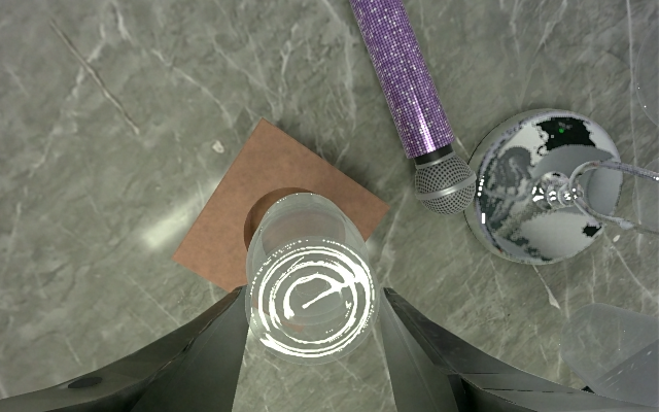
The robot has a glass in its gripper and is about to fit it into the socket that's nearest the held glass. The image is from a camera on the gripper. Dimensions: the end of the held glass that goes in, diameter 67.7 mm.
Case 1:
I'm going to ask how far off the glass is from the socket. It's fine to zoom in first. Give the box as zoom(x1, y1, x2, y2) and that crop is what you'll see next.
zoom(210, 130, 410, 330)
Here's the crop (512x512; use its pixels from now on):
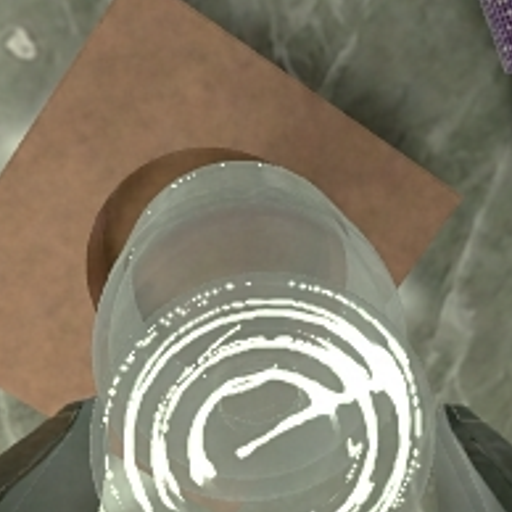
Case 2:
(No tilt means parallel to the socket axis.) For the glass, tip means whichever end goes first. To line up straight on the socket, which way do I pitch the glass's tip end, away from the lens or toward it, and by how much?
Toward the lens, 2°
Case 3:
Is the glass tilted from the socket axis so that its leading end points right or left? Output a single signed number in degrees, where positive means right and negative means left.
-2
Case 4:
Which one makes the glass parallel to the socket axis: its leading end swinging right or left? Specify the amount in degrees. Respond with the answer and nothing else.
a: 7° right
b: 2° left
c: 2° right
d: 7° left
c
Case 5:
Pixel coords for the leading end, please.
(241, 275)
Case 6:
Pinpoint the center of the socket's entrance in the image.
(209, 268)
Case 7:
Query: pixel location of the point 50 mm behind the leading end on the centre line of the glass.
(249, 325)
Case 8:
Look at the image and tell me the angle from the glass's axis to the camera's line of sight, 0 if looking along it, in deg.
14°
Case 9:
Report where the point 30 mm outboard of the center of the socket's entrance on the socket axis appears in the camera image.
(205, 298)
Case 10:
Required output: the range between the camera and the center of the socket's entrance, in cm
24.5 cm
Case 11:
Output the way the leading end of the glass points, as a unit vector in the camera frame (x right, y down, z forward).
[-0.11, -0.14, 0.98]
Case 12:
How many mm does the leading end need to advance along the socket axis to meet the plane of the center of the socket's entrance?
Hard to tell at this size: about 0 to 6 mm. A closer look would help.
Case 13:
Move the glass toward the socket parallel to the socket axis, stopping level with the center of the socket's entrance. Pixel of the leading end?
(241, 273)
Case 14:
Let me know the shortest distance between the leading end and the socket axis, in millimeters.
9.4 mm
